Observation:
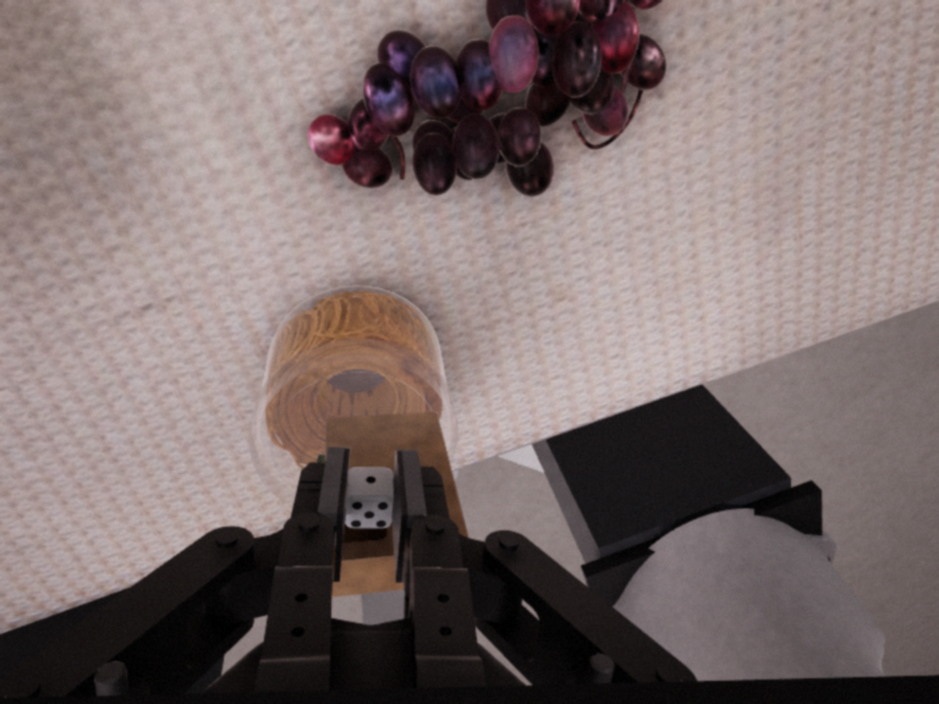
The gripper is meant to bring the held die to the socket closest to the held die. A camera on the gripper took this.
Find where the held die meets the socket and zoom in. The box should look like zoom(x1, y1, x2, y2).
zoom(290, 440, 420, 570)
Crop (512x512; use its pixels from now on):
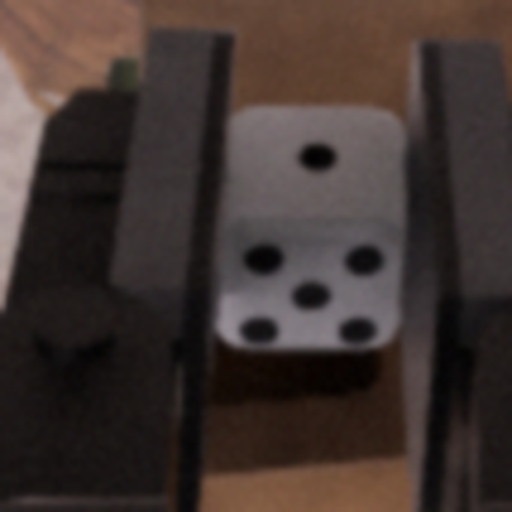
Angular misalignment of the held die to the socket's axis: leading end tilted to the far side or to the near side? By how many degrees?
4 degrees to the far side
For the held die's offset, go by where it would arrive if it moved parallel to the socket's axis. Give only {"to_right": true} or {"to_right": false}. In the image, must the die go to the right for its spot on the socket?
{"to_right": false}
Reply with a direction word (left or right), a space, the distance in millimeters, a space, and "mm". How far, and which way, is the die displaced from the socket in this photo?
right 1.8 mm
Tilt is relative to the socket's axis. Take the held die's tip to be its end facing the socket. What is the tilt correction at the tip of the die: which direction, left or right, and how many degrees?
Right, 4°
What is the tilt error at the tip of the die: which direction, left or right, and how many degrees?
Left, 4°
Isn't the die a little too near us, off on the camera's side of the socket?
Yes
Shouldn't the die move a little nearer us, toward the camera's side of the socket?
No
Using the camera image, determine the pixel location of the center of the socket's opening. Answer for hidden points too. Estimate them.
(286, 330)
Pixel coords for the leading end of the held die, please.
(306, 294)
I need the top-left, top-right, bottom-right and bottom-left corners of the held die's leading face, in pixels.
(222, 229), (391, 231), (395, 361), (215, 361)
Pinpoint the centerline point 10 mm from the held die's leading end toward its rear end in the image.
(313, 205)
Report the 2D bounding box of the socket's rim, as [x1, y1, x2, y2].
[190, 259, 386, 408]
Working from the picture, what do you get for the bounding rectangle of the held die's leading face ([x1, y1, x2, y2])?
[215, 229, 395, 361]
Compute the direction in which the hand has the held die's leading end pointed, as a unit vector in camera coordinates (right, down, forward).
[-0.14, 0.84, 0.52]
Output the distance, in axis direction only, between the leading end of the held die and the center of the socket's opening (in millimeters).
6.8
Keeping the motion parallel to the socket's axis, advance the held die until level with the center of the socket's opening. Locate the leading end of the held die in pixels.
(308, 355)
